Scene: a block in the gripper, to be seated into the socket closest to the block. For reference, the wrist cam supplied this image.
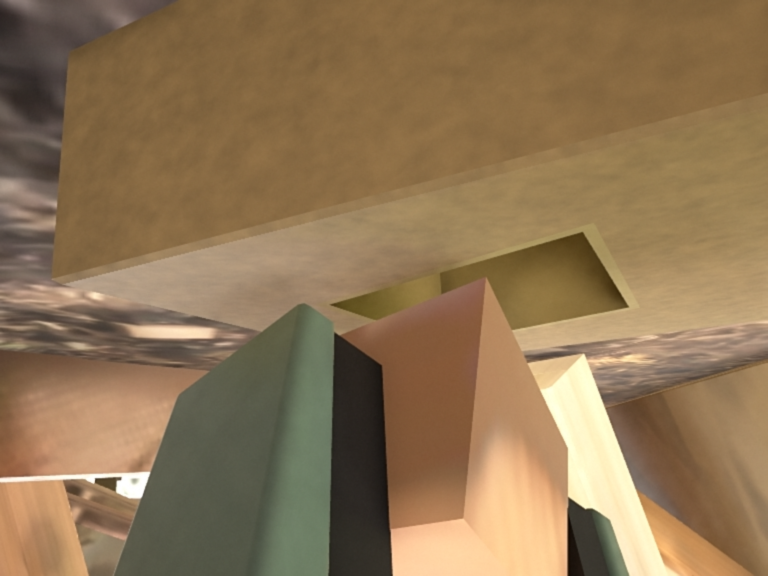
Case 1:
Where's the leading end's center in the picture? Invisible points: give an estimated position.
(428, 403)
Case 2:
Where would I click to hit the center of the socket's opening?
(493, 304)
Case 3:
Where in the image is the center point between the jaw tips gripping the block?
(417, 468)
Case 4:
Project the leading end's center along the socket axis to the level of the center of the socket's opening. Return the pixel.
(422, 305)
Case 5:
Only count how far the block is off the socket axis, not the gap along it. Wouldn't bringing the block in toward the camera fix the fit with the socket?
No
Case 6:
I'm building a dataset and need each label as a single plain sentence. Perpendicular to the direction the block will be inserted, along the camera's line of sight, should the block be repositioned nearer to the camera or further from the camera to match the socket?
It should be repositioned further from the camera.
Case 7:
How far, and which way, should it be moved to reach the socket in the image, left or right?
10.2 mm right
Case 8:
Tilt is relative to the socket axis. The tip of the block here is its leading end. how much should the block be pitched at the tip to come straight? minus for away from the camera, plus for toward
+24.8°
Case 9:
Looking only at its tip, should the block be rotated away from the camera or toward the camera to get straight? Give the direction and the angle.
Toward the camera, 24.8°
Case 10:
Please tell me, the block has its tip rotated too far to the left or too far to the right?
Too far to the right.
